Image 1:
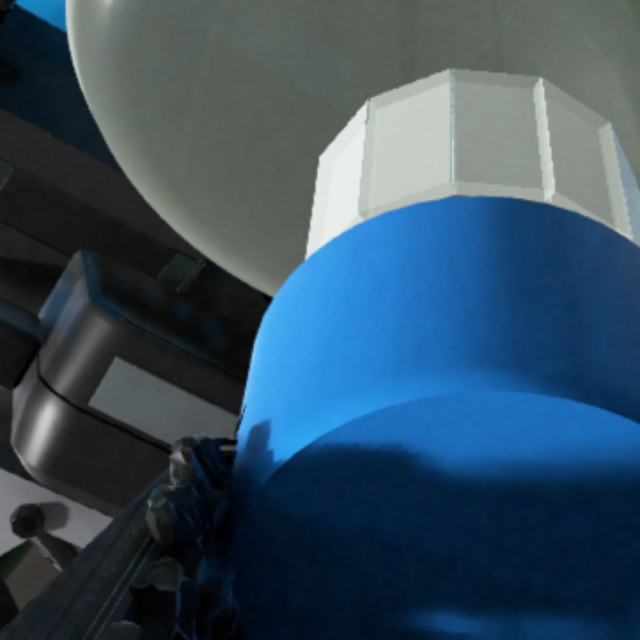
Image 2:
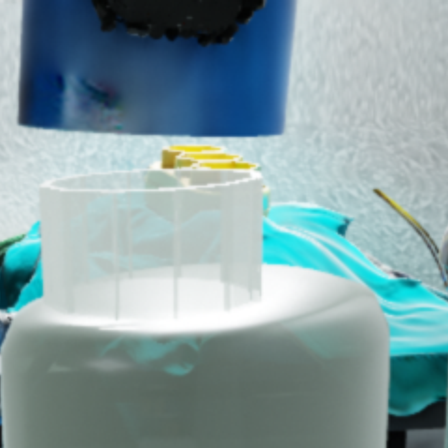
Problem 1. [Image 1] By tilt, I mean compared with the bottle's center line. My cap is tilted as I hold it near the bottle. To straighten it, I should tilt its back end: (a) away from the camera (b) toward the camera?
a
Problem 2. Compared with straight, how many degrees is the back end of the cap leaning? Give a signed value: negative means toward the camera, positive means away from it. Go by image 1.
-5°
